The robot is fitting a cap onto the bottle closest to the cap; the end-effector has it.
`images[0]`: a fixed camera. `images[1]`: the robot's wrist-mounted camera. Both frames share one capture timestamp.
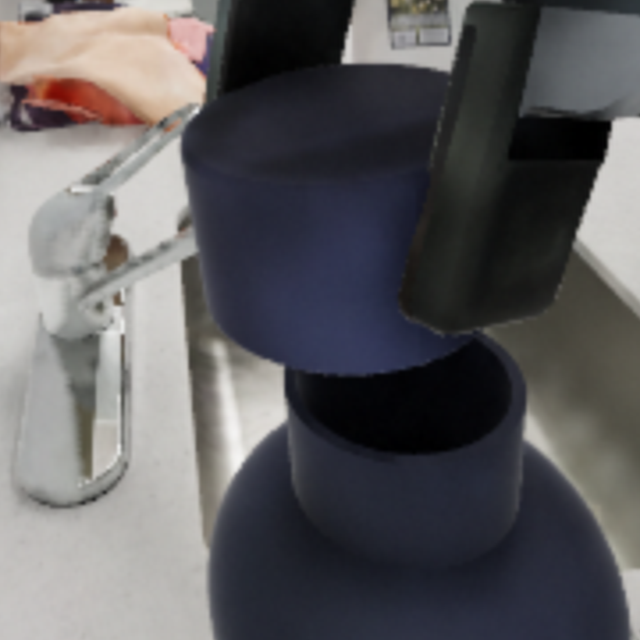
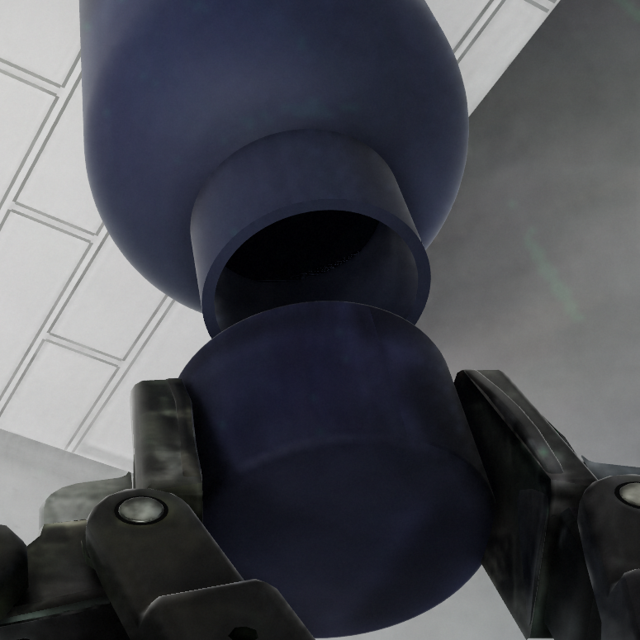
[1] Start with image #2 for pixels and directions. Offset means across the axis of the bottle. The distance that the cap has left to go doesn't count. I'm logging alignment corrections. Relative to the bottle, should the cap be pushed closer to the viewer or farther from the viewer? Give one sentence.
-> It should be pushed closer to the viewer.

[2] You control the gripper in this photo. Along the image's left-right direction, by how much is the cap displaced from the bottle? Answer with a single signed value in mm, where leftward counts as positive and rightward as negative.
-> +5.5 mm

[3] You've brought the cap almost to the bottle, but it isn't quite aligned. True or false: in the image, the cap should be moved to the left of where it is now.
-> False
